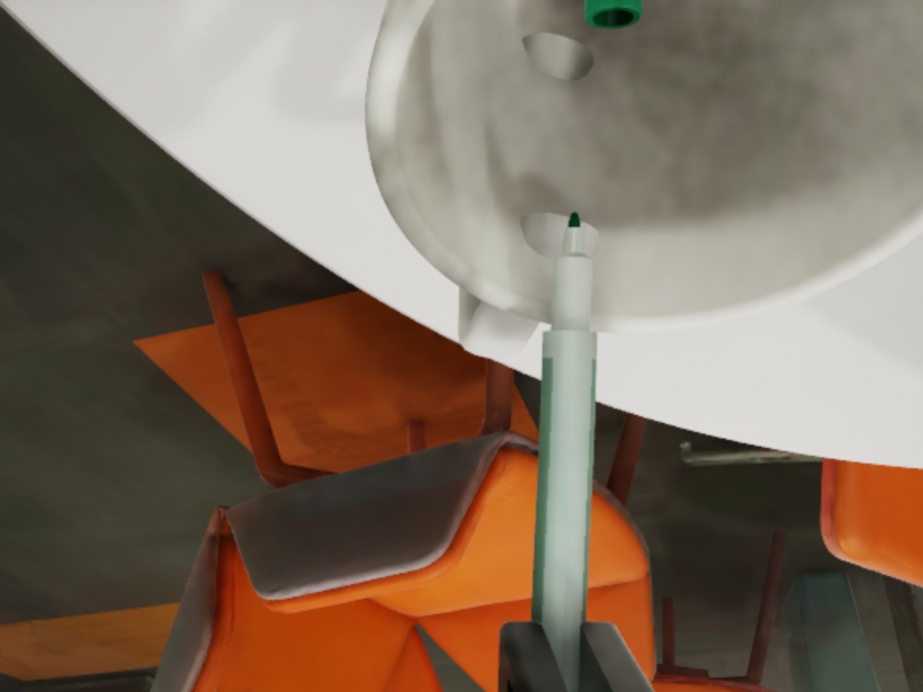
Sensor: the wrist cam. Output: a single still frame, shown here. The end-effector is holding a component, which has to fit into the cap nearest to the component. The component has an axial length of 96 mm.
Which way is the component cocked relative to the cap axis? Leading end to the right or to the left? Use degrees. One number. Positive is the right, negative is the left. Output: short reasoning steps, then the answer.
Leading end at x=574, y=211
50 mm back along its center line: x=564, y=488
If it were straight, that would be at x=566, y=488
The difference has a component of 2.4 px to the left
At about 5.5 px/mm, that's 2.4 / 5.5 = 0.4 mm
Its rear end leans asin(0.4 / 50) = 0° that way
=> 0
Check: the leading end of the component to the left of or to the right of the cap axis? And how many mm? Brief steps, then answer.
Leading end at x=574, y=211, cap at x=613, y=18
Gap along the axis ≈ 34.3 mm
Pushed straight in, it lands at x=580, y=15
Its miss has a component of 32.7 px to the left
Scale that way ≈ 5.72 px/mm
Offset = 32.7 / 5.72 = 5.7 mm
=> left, 5.7 mm
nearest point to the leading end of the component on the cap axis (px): x=606, y=213
